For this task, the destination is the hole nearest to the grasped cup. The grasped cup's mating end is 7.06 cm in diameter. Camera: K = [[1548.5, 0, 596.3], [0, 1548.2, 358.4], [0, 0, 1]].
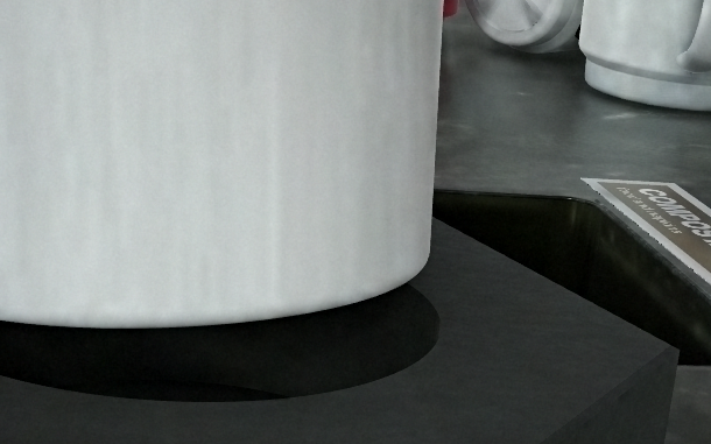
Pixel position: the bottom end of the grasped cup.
(177, 268)

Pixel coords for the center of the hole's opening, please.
(178, 300)

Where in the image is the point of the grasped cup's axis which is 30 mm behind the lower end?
(164, 42)

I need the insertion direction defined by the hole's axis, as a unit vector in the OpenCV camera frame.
[-0.14, 0.93, 0.34]

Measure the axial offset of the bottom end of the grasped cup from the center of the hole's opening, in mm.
4.6 mm

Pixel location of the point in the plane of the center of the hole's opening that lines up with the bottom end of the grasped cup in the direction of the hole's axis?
(176, 301)

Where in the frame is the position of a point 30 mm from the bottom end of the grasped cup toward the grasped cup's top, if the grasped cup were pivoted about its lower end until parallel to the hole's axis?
(189, 46)

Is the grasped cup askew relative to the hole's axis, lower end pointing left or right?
right

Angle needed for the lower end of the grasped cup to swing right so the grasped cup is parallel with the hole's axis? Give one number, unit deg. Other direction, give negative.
-6

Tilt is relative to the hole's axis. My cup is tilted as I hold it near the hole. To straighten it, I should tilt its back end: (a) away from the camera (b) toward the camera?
b
